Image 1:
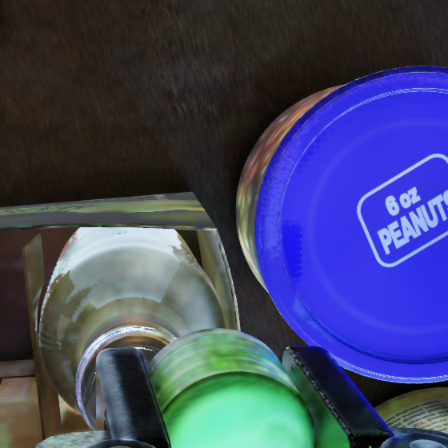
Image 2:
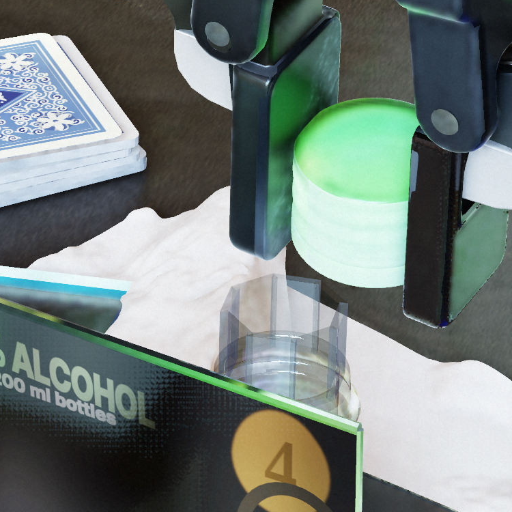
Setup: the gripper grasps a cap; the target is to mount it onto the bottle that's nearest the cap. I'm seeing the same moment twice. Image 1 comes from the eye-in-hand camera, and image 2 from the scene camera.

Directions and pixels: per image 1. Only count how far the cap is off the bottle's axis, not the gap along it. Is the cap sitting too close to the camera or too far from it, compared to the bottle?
Too close
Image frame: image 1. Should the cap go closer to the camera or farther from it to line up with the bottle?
Farther
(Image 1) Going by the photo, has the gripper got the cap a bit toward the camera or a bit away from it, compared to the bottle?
A bit toward the camera, 4.2 mm.
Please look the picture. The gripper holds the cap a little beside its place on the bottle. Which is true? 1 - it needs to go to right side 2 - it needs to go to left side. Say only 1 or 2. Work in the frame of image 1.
2
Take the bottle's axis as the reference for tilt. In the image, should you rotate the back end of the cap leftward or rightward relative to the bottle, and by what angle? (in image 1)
Leftward, 2°
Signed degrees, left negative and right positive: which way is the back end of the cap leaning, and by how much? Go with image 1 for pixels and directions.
+2°
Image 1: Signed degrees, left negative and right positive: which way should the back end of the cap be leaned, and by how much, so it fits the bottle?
-2°
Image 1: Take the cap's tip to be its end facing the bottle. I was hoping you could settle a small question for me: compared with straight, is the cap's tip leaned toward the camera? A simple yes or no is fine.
Yes
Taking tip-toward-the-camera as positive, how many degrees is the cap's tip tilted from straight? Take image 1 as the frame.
10 degrees
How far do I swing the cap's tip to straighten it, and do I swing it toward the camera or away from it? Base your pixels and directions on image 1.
10°, away from the camera
